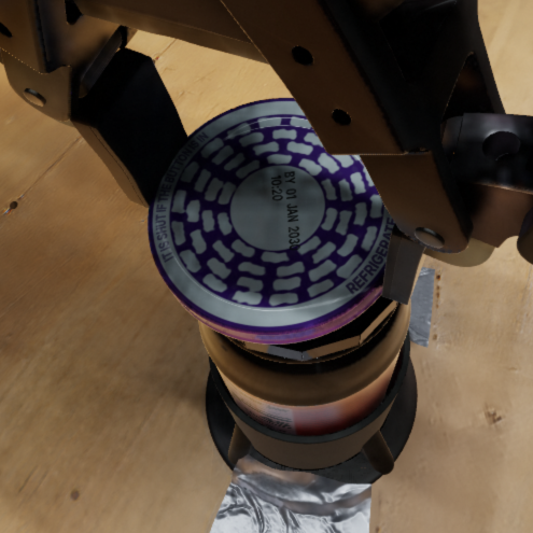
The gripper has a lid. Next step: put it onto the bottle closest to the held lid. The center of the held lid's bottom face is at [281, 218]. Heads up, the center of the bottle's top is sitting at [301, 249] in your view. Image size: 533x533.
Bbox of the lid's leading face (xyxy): [156, 113, 409, 344]
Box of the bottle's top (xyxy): [195, 170, 405, 351]
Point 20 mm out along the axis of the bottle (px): [298, 208]
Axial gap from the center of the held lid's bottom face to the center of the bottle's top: 12.8 mm
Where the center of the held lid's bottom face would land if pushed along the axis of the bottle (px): [285, 243]
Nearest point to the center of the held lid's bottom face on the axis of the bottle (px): [299, 224]
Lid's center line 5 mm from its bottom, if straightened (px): [280, 207]

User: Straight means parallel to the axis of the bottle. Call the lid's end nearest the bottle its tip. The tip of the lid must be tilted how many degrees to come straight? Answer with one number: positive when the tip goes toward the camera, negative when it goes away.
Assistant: +9°

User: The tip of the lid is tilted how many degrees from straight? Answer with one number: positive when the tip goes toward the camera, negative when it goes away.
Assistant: -9°

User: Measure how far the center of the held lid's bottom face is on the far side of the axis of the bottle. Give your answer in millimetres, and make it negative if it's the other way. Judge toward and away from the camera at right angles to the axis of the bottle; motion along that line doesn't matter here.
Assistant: 2.6

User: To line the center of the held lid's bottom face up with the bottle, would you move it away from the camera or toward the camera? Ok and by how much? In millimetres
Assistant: Toward, 2.6 mm

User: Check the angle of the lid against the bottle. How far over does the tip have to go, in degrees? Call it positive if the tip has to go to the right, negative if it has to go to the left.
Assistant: -6°

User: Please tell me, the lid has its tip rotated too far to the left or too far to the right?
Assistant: Too far to the right.
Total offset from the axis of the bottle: 5.2 mm
